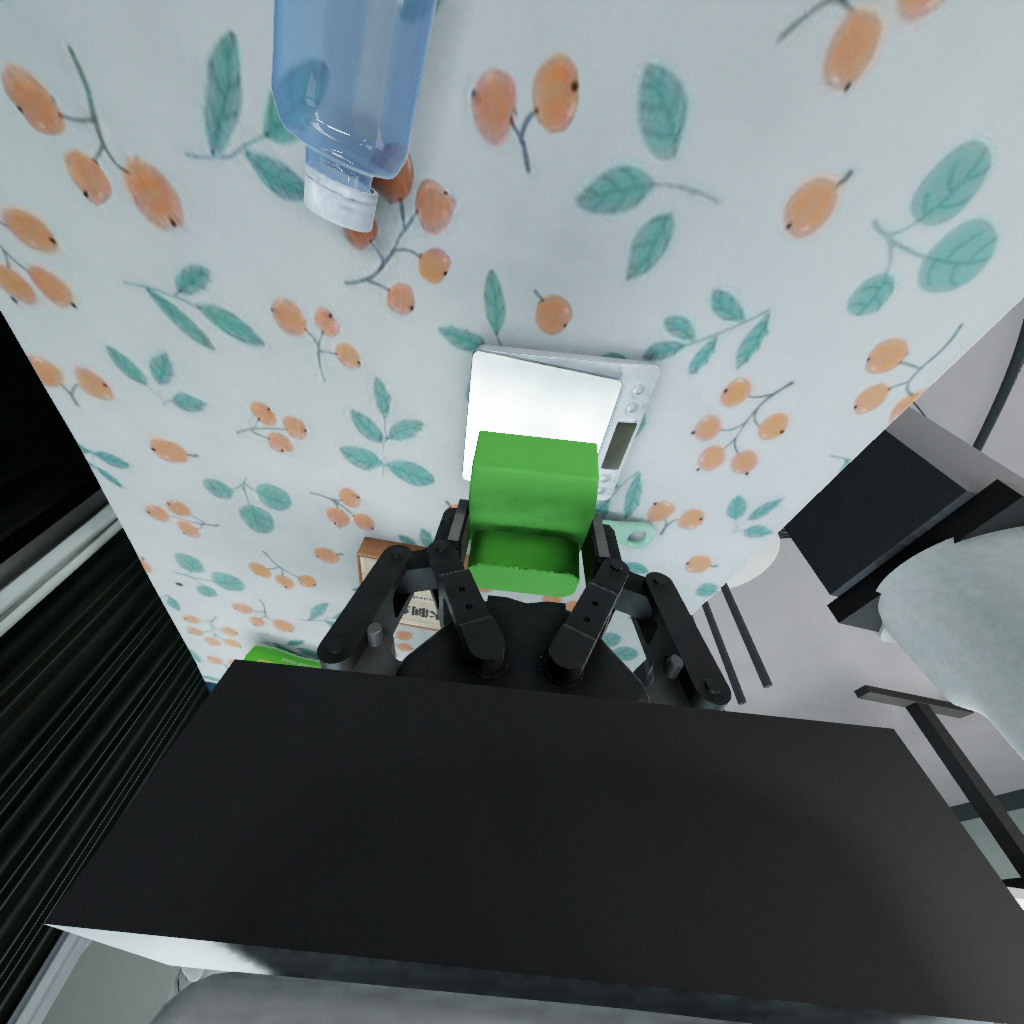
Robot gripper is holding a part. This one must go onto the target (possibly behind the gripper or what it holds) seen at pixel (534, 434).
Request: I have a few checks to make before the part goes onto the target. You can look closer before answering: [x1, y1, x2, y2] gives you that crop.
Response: [420, 250, 800, 630]
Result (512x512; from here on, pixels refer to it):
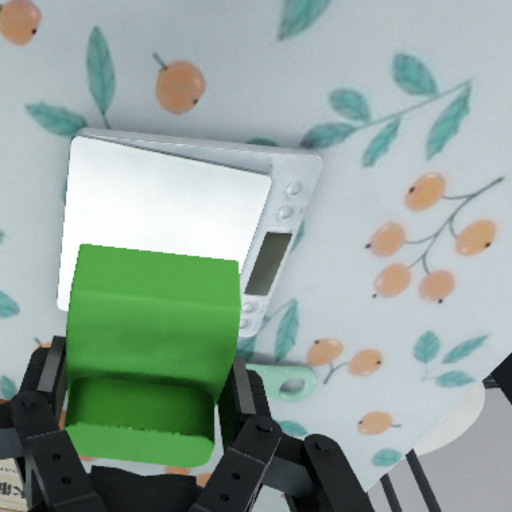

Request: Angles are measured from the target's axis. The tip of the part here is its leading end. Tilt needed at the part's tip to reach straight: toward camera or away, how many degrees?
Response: Away, 12.2°

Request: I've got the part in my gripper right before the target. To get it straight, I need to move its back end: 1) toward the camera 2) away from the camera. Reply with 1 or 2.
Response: 1
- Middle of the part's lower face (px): (150, 305)
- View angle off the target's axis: 29.5°
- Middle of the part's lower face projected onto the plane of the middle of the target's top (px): (153, 240)

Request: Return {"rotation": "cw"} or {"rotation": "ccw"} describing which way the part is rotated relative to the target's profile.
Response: {"rotation": "ccw"}

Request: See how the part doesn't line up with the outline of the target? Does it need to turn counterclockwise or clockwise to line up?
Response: clockwise
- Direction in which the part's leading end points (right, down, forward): [0.09, -0.79, 0.60]
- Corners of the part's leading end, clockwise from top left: (79, 242), (239, 260), (207, 356), (79, 341)
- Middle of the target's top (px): (154, 248)

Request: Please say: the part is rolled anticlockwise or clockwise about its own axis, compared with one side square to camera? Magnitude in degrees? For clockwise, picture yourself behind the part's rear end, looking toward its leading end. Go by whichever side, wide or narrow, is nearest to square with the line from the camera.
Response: 3.1° clockwise

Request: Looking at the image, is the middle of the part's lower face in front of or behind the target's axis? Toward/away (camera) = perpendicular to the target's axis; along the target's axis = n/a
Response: In front
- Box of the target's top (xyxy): [54, 133, 278, 337]
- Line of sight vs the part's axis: 47.7°
